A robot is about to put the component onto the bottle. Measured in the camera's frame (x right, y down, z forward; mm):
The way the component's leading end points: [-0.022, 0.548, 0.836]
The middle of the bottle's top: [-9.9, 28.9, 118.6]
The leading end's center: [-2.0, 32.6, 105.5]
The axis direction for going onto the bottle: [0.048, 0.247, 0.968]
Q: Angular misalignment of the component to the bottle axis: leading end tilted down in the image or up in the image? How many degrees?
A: 19° down

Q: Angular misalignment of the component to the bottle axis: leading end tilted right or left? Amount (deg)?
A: 4° left

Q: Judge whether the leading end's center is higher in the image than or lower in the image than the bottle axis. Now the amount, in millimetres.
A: 6.8 mm lower

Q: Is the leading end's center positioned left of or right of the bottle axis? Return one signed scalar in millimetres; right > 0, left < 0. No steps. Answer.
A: 8.5
